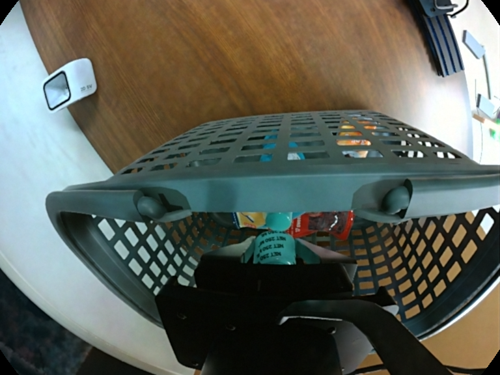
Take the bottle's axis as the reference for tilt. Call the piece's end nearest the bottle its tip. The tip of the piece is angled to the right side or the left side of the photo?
It is angled to the left side.

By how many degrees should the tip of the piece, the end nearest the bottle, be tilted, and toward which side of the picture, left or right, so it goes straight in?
5° to the right
